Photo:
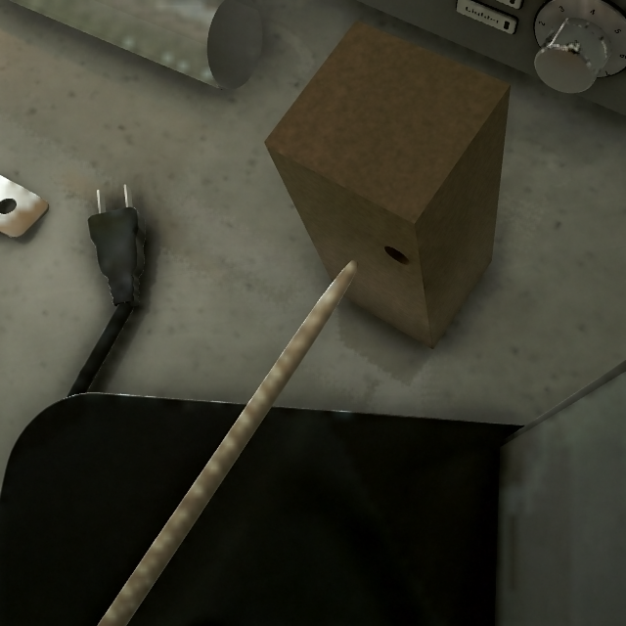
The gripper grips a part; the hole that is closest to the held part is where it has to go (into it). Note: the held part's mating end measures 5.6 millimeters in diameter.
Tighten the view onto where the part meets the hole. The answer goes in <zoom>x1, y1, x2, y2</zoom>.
<zoom>270, 160, 450, 340</zoom>
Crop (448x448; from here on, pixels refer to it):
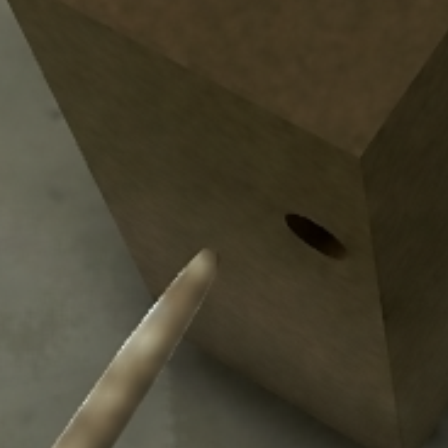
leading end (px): (215, 250)
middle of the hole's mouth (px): (316, 237)
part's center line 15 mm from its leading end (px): (141, 360)
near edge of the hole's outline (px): (323, 227)
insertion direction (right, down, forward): [0.57, -0.81, 0.16]
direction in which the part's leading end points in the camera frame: [0.55, -0.82, 0.18]
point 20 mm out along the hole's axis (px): (218, 379)
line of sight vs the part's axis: 74°
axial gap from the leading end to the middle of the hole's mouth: 8.6 mm
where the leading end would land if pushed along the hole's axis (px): (257, 190)
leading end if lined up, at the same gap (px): (274, 297)
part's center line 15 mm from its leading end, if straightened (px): (139, 359)
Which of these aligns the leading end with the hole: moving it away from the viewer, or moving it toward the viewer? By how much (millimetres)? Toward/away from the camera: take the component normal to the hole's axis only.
1.9 mm away
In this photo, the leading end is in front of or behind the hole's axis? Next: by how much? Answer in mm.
1.9 mm in front
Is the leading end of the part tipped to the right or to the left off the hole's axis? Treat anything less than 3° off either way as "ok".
ok
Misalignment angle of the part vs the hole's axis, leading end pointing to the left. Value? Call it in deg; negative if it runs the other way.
+1
